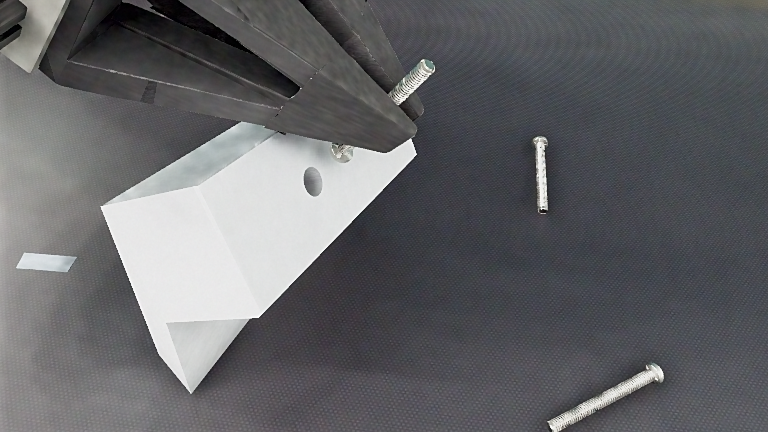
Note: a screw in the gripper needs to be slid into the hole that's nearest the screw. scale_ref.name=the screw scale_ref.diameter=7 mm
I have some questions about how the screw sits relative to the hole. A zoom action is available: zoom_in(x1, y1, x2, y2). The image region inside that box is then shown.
zoom_in(250, 90, 380, 220)
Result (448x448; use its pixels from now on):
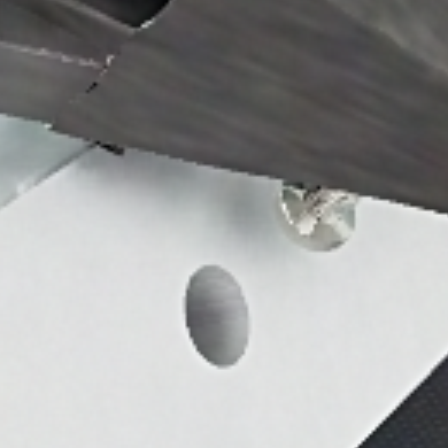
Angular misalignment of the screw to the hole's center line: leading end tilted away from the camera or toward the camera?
Away
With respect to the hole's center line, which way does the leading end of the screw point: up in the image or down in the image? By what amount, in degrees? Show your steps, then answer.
Leading end at (302, 222)
10 mm back along its center line: (366, 159)
If it were straight, that would be at (404, 200)
The difference has a component of 47.2 px up in the image
At about 12.93 px/mm, that's 47.2 / 12.93 = 3.7 mm
Its back end leans asin(3.7 / 10) = 22° that way, so its leading end points down in the image
Answer: 22 deg down
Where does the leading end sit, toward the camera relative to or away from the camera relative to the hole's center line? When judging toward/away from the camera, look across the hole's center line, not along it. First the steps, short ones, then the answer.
Leading end at (302, 222), hole at (217, 316)
Gap along the axis ≈ 5.3 mm
Pushed straight in, it lands at (251, 233)
Its miss has a component of 50.0 px away from the camera
Scale that way ≈ 7.5 px/mm
Offset = 50.0 / 7.5 = 6.7 mm
Answer: Away
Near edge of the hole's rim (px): (185, 323)
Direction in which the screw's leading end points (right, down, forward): [-0.55, 0.42, 0.73]
